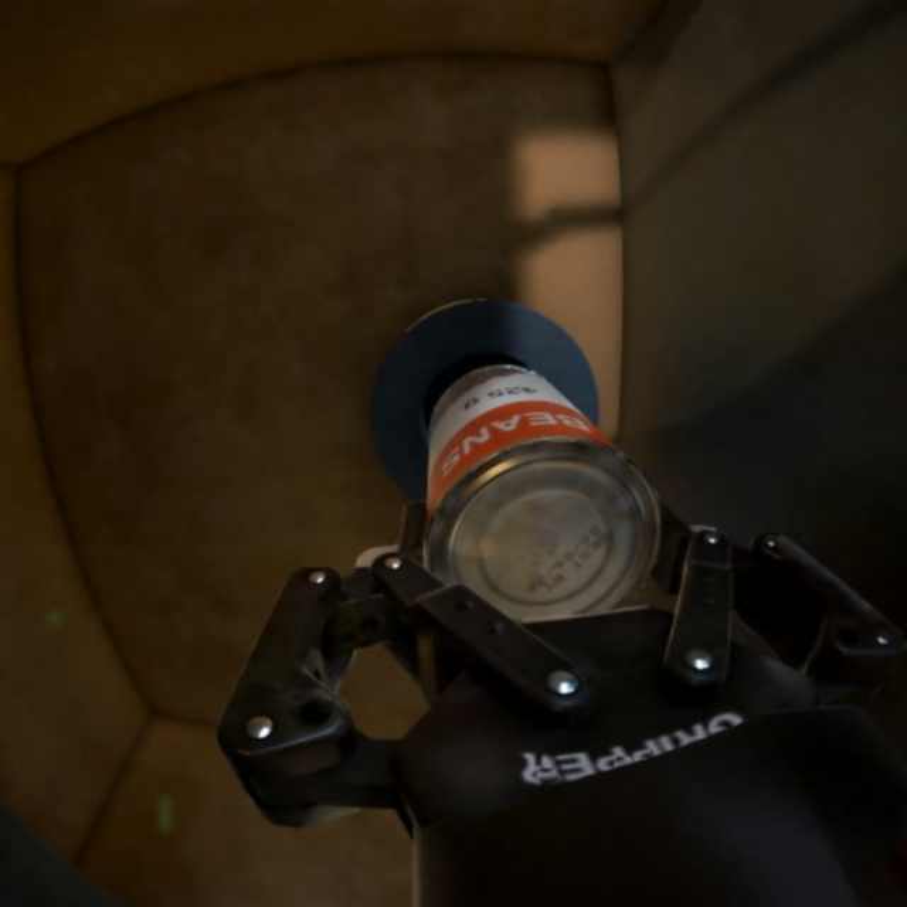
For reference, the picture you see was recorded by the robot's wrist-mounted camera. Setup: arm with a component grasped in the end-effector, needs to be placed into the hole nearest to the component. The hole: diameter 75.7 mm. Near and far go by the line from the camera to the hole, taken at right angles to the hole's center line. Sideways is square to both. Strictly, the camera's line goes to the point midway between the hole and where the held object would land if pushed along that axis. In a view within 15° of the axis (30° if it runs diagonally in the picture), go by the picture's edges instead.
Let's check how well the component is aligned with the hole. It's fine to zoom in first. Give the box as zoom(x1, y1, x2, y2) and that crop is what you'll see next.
zoom(330, 280, 670, 620)
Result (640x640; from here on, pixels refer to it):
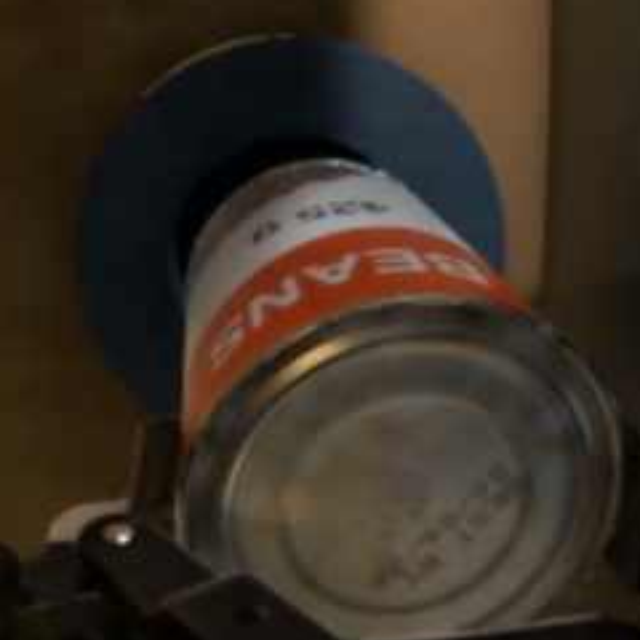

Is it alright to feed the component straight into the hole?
No. Move the component 3.5 mm left and 4.1 mm toward the camera. Then guide it straight in.
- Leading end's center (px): (323, 295)
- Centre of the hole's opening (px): (295, 261)
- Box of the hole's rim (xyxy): [170, 135, 418, 377]
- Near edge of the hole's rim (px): (246, 145)
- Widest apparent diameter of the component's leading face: 272 px
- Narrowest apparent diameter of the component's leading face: 256 px
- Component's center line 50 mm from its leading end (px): (352, 368)
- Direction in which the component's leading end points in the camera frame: [-0.03, -0.35, 0.94]
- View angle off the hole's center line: 16°
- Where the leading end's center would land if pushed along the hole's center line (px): (311, 268)
